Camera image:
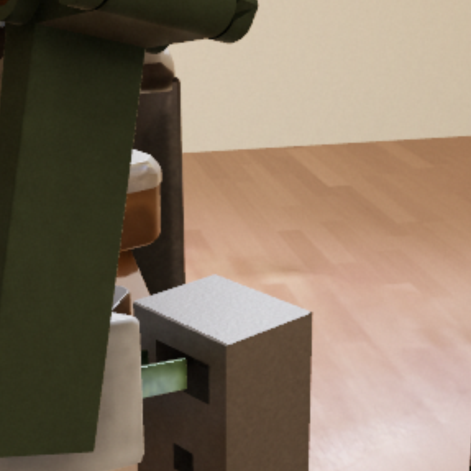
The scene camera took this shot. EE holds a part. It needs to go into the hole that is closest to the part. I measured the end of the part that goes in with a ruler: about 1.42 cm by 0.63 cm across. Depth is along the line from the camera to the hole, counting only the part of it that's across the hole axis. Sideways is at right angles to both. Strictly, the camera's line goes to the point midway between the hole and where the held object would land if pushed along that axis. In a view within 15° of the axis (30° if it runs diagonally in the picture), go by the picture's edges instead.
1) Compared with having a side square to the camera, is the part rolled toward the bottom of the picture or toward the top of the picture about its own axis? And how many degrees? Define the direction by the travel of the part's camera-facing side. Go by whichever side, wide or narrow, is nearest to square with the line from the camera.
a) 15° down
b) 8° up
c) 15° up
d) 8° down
a
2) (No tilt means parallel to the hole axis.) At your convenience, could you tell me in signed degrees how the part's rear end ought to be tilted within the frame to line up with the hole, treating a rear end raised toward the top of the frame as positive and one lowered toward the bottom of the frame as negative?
-8°
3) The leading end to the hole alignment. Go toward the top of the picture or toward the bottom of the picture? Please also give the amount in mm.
1.8 mm down
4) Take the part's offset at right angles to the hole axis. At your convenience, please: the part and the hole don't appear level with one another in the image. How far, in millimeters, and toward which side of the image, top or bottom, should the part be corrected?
Toward the bottom, 1.8 mm
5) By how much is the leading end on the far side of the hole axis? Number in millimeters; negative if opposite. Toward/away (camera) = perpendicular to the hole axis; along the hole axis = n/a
-0.9
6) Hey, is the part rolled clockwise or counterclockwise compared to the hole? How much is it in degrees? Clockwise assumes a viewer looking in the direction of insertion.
12° counterclockwise
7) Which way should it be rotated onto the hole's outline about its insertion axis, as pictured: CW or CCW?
CW
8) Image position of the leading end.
[165, 368]
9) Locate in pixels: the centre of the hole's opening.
[181, 371]
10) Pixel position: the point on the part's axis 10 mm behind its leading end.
[128, 375]
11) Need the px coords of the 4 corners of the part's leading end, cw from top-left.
[144, 349], [187, 358], [188, 389], [145, 377]
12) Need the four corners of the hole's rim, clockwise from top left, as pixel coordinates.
[155, 339], [209, 365], [209, 405], [156, 377]
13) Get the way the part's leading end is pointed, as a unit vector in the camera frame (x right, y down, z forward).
[0.83, -0.05, 0.56]
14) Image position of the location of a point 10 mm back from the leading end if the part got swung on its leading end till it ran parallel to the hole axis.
[129, 382]
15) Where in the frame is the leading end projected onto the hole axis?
[166, 377]
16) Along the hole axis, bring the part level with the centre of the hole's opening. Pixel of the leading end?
[181, 362]
